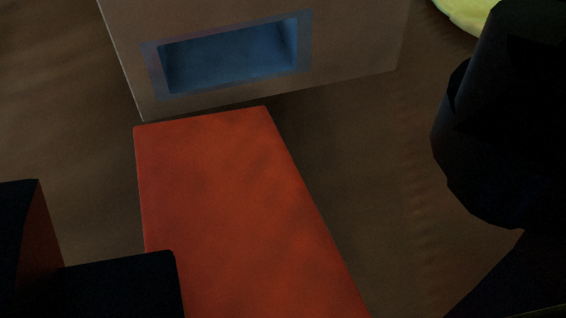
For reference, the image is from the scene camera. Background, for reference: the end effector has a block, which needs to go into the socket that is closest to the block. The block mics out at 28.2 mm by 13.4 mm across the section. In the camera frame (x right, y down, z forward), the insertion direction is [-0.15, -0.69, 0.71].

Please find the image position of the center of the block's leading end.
(201, 138)
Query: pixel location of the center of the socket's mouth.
(230, 57)
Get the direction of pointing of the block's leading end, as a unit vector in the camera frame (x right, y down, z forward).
[-0.20, -0.56, 0.80]
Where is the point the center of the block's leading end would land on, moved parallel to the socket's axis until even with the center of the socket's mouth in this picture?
(194, 98)
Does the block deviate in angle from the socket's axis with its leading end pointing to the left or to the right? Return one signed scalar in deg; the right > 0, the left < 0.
-5
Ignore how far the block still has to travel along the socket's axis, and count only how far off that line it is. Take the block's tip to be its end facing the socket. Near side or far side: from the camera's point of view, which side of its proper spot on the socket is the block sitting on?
Far side
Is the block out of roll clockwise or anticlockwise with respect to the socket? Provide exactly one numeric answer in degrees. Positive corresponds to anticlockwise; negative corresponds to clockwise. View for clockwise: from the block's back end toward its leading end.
-7
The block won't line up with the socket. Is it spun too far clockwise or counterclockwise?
It's spun 7° too far clockwise.
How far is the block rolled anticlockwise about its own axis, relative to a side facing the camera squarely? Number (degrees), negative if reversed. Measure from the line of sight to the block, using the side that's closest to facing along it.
-9
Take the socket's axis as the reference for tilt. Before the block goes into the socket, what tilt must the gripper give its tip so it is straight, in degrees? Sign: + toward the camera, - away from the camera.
+8°
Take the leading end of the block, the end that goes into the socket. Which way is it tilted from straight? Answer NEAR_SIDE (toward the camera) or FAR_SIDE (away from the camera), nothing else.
FAR_SIDE
